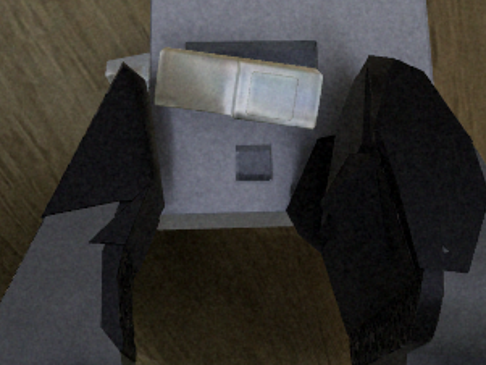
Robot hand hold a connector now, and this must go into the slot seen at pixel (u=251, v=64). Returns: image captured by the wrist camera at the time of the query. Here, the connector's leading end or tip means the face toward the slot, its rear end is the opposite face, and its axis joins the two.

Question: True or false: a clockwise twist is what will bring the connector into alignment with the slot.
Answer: False
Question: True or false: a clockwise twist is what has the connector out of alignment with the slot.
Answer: True
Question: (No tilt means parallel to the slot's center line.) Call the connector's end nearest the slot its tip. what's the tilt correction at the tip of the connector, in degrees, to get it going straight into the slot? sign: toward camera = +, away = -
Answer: +23°
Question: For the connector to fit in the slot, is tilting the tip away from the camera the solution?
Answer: No
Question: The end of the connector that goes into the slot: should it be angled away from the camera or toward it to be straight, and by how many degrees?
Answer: Toward the camera, 23°
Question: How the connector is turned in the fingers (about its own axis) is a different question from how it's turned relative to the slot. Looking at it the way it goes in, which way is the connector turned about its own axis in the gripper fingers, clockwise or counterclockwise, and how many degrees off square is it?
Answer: 8° clockwise
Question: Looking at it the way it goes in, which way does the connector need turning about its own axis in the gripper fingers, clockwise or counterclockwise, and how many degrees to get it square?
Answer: 8° counterclockwise
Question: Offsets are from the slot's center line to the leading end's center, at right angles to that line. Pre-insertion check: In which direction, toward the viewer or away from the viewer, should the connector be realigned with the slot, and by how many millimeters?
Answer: Away from the viewer, 11.7 mm
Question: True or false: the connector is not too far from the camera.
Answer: True
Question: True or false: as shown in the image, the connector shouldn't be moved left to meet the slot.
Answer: True
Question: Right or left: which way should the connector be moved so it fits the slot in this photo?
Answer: right
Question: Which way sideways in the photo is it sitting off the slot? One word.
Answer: left
